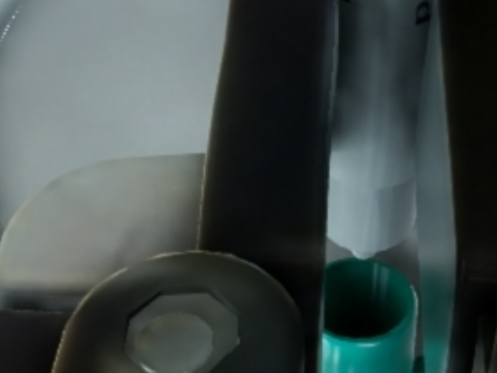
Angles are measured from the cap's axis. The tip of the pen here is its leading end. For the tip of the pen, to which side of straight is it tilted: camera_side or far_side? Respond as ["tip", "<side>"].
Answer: ["tip", "far_side"]
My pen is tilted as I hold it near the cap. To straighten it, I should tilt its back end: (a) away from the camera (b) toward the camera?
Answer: a
